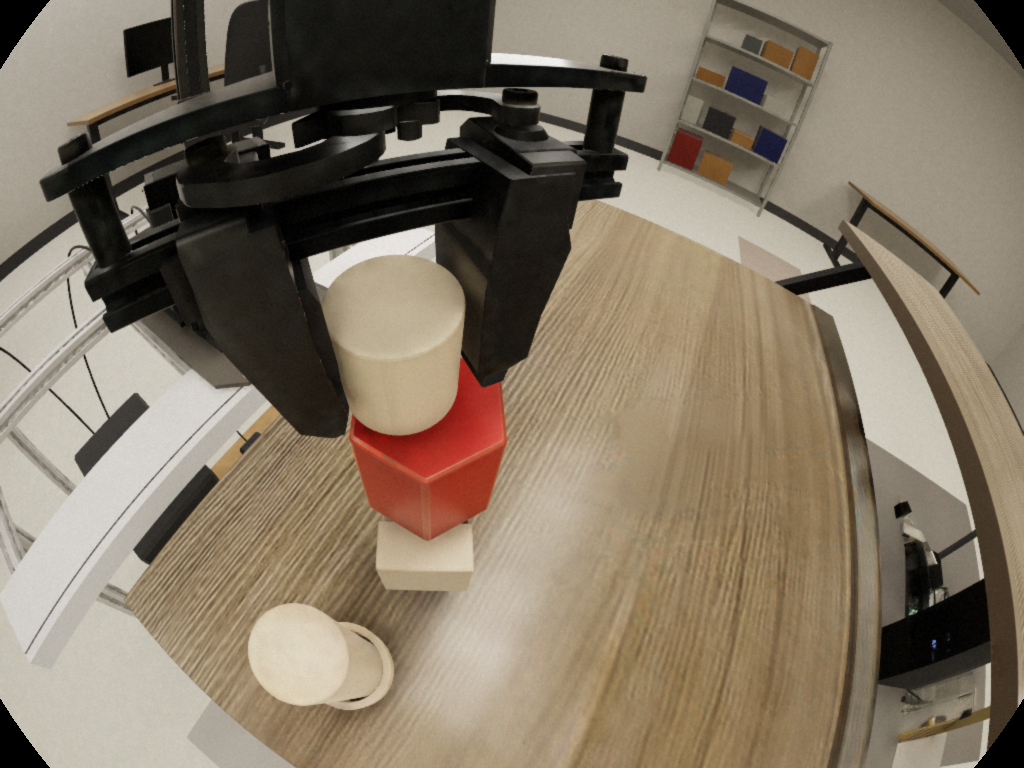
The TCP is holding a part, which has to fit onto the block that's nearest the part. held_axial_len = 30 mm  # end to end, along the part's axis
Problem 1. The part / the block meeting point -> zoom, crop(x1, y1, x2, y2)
crop(290, 270, 630, 610)
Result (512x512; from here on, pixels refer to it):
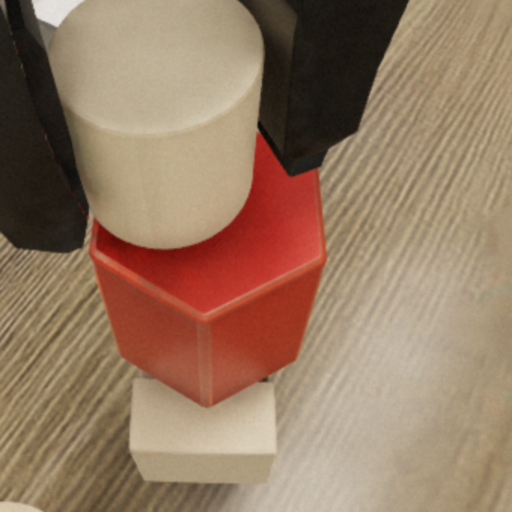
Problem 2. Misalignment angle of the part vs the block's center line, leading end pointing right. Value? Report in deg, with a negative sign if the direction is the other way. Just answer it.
1
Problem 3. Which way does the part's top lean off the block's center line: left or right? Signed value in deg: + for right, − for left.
-1
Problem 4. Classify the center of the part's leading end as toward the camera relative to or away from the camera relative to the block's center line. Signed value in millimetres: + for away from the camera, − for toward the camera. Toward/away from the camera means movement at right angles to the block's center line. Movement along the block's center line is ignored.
3.7
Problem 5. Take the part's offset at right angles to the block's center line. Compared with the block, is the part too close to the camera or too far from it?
Too far
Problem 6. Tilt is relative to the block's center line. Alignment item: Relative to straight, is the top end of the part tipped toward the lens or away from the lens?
The top end is tipped 7° toward the lens.
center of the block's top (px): (207, 200)
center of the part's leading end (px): (166, 173)
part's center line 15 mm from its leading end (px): (160, 116)
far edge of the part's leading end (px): (167, 106)
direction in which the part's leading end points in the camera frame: [-0.16, 0.55, 0.82]
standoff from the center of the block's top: 2.9 mm
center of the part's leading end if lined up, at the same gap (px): (207, 189)
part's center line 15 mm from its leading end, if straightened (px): (163, 107)
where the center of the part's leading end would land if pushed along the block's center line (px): (167, 184)
